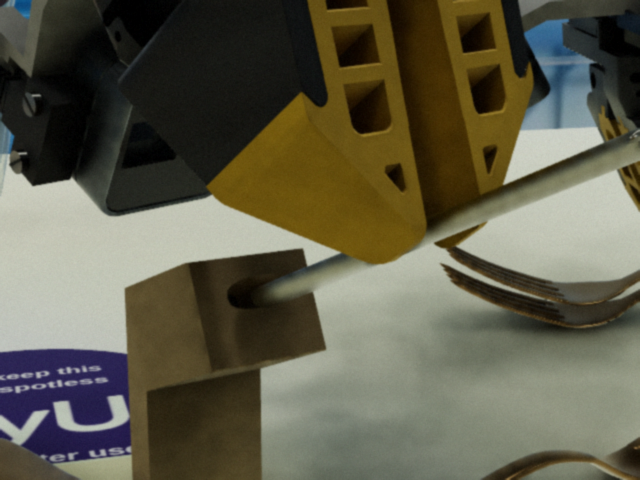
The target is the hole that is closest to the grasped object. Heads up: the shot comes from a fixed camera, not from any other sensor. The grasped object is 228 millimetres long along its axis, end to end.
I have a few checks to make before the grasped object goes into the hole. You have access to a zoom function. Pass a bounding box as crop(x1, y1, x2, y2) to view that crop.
crop(170, 220, 360, 410)
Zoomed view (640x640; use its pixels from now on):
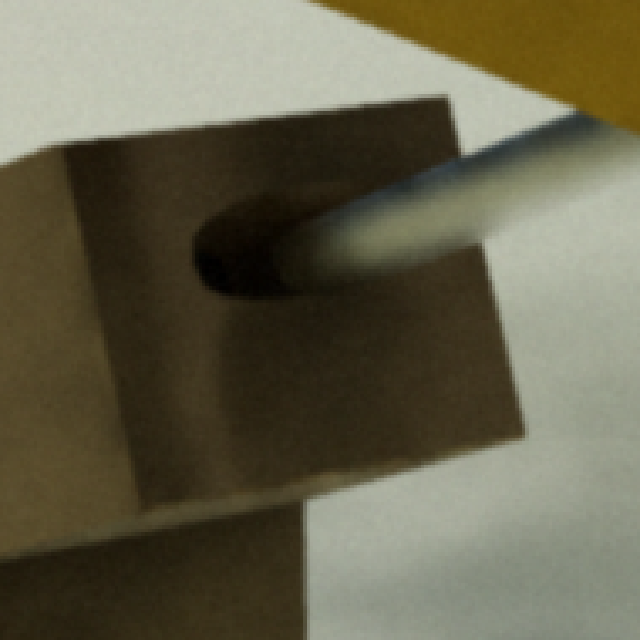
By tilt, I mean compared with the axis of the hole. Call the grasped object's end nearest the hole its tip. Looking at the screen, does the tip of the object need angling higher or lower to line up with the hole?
Higher
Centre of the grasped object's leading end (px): (320, 262)
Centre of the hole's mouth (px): (305, 239)
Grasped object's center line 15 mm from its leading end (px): (451, 207)
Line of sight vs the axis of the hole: 39°
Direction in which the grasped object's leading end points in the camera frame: [-0.61, 0.27, 0.74]
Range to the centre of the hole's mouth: 30.2 cm
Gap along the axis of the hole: 1 mm
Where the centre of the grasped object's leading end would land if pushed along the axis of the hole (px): (312, 265)
